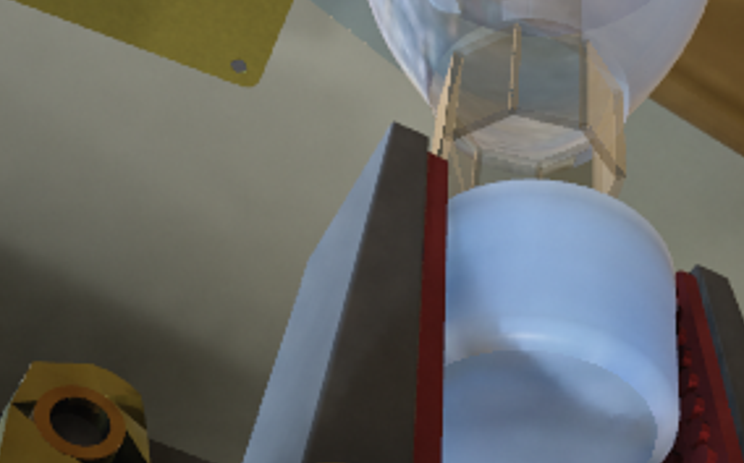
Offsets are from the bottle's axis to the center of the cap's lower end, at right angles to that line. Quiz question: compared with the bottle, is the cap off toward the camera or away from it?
Toward it

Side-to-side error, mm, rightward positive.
2 mm

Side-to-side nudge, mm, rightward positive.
-2 mm

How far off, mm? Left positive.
-2 mm
